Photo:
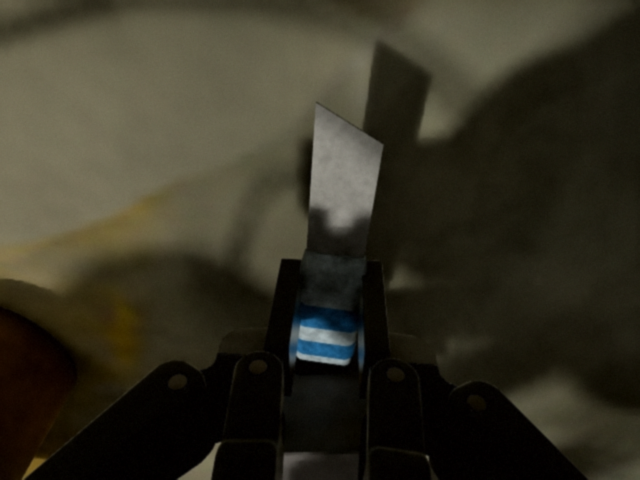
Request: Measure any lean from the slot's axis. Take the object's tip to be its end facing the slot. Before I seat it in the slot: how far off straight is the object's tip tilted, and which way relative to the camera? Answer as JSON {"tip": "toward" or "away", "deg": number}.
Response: {"tip": "away", "deg": 2.6}
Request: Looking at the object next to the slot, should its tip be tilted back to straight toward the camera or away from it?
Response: Its tip should be tilted back toward the camera.
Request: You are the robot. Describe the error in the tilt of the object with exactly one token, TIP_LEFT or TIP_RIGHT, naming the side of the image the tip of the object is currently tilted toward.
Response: TIP_LEFT
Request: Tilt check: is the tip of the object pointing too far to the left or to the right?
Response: left
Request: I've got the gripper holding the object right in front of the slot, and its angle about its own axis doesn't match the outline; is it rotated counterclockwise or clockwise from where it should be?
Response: It's rotated 5.3° clockwise from where it should be.
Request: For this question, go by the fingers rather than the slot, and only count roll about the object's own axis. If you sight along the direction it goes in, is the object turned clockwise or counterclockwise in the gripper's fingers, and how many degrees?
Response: Clockwise, 4.0 degrees
